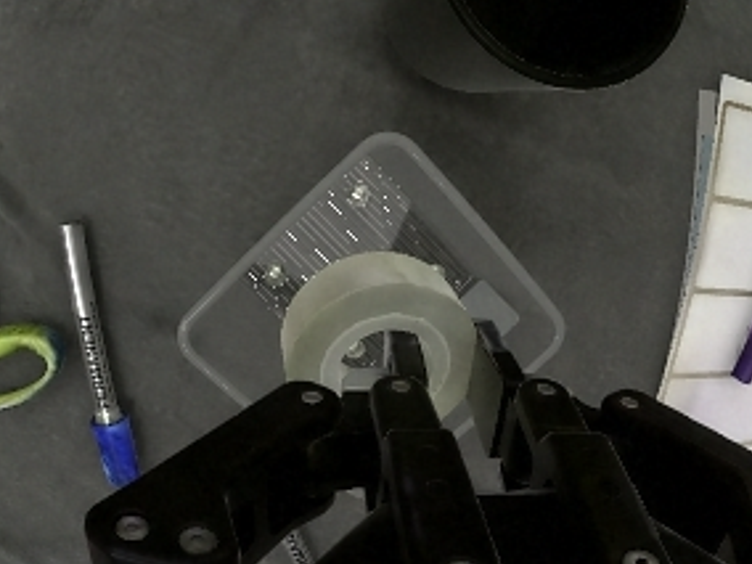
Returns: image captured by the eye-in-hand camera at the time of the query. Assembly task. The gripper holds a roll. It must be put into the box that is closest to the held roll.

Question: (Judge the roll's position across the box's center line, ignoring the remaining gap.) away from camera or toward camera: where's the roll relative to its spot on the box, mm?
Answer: toward camera, 11.0 mm
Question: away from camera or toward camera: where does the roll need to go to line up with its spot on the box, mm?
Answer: away from camera, 11.0 mm
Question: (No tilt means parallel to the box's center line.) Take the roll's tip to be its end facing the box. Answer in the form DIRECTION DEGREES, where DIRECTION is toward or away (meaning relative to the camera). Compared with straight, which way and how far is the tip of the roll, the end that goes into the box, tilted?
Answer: toward 10.5
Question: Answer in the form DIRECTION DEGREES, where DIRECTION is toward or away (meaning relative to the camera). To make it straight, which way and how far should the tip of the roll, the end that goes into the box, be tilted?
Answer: away 10.5
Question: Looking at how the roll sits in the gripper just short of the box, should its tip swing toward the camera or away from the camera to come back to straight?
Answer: Its tip should swing 10.5° away from the camera.
